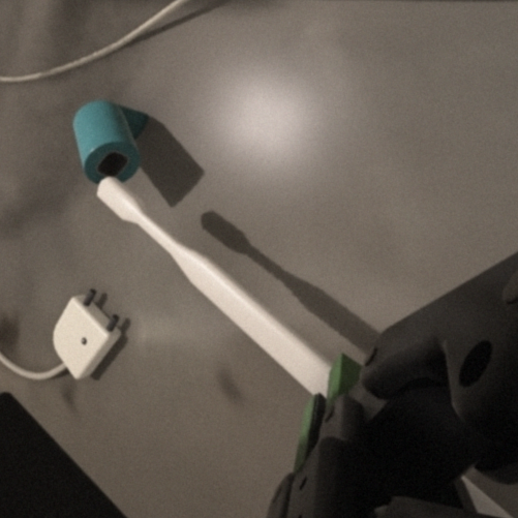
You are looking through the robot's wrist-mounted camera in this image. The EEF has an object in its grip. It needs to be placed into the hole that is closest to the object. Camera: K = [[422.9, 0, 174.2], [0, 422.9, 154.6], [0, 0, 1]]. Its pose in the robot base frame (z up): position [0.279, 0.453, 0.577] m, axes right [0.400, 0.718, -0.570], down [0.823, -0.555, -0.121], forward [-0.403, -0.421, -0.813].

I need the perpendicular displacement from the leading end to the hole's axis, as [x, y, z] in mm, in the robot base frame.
[1.9, 3.8, -7.0]

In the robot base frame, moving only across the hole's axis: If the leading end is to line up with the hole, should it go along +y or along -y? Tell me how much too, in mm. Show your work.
Move right ≈ 7.6 mm, along [0.08, 0.77, -0.64]
Move farther from the camera ≈ 3.2 mm, along [0.38, -0.61, -0.69]
y: 7.6 × 0.77 + 3.2 × -0.61 = 3.9 mm
Answer: +y, 3.9 mm

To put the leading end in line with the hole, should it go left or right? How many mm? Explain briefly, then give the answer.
Leading end at (102, 183), hole at (112, 164)
Gap along the axis ≈ 15.4 mm
Pushed straight in, it lands at (97, 164)
Its miss has a component of 14.4 px left
Scale that way ≈ 1.91 px/mm
Offset = 14.4 / 1.91 = 7.5 mm
Answer: right, 7.5 mm

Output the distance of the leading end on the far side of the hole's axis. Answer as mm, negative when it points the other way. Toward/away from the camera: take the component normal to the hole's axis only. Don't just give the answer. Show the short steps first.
Leading end at (102, 183), hole at (112, 164)
Gap along the axis ≈ 15.4 mm
Pushed straight in, it lands at (97, 164)
Its miss has a component of 4.6 px closer to the camera
Scale that way ≈ 1.42 px/mm
Offset = 4.6 / 1.42 = 3.2 mm
Answer: -3.2

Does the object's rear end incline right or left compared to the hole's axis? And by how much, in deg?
right, 24°

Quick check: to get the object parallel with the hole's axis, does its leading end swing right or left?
right

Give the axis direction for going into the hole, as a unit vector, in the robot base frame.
[-0.92, -0.19, -0.35]

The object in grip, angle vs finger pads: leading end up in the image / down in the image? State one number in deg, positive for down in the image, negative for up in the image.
-1
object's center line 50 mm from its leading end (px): (168, 241)
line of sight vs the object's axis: 49°
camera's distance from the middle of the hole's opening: 22.9 cm
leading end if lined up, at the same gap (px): (118, 183)
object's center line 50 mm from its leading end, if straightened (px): (124, 263)
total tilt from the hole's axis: 24°
